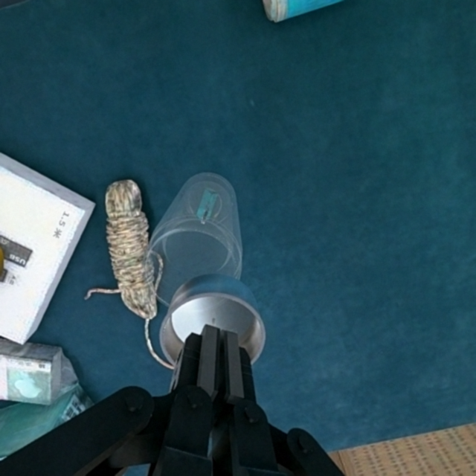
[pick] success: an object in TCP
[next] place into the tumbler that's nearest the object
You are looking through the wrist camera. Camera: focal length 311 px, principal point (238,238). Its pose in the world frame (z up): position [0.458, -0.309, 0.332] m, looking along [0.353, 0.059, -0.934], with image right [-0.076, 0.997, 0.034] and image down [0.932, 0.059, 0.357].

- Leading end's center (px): (214,312)
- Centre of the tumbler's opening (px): (191,272)
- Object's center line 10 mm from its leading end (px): (213,323)
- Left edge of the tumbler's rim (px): (147,266)
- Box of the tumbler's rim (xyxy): [147, 231, 234, 308]
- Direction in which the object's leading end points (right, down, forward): [-0.05, -0.36, 0.93]
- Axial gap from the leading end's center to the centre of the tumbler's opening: 31.8 mm
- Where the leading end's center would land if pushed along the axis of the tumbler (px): (215,283)
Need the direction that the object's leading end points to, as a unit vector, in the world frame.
[0.00, -0.01, -1.00]
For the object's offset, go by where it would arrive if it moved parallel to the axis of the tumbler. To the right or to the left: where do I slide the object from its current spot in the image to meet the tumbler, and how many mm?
To the left, 16.0 mm
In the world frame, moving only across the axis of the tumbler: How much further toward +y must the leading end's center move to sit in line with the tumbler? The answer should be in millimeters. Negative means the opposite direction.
-15.4
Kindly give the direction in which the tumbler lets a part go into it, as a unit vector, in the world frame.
[0.00, 0.00, -1.00]
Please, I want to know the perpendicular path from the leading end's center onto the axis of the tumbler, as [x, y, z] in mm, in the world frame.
[-7.2, -15.4, 0.0]
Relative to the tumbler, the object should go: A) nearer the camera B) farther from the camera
A
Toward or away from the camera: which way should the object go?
Toward the camera
